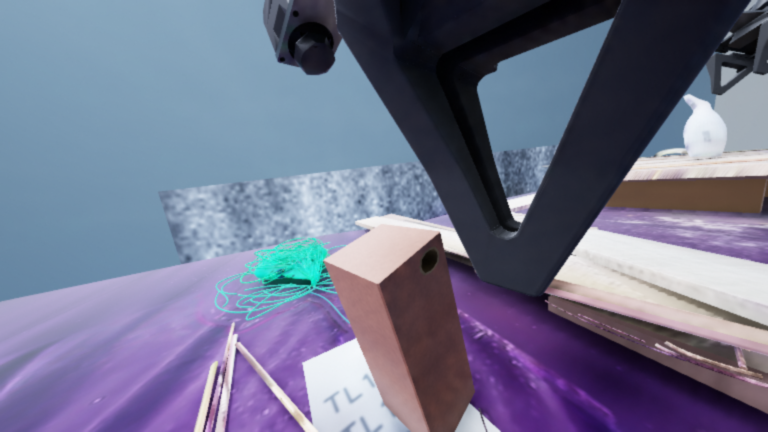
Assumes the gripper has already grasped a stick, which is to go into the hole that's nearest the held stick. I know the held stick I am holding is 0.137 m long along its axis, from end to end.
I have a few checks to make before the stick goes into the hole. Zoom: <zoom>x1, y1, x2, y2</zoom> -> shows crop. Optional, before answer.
<zoom>390, 130, 650, 390</zoom>
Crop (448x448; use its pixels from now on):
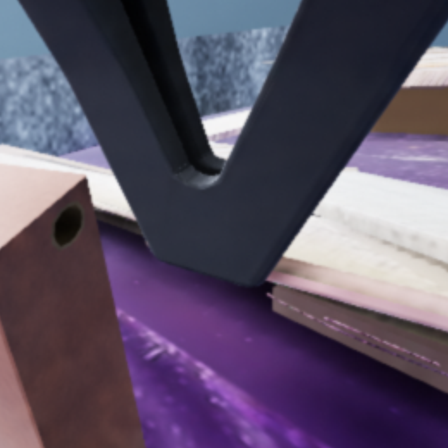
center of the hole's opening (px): (68, 225)
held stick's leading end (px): (152, 235)
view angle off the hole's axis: 55.4°
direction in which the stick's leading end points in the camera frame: [-0.70, -0.10, 0.71]
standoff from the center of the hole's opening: 18 mm
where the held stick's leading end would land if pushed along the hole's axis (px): (66, 216)
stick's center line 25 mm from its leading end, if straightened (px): (352, 281)
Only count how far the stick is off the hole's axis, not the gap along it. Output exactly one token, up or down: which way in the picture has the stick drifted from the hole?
up
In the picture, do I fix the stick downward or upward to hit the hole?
Fix it downward in the picture.
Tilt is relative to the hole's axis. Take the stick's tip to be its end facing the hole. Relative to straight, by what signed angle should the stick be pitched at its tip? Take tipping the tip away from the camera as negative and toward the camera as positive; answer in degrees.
-2.8°
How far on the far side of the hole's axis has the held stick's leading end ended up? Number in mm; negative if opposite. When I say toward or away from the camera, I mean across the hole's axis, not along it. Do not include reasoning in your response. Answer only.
-1
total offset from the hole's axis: 2 mm
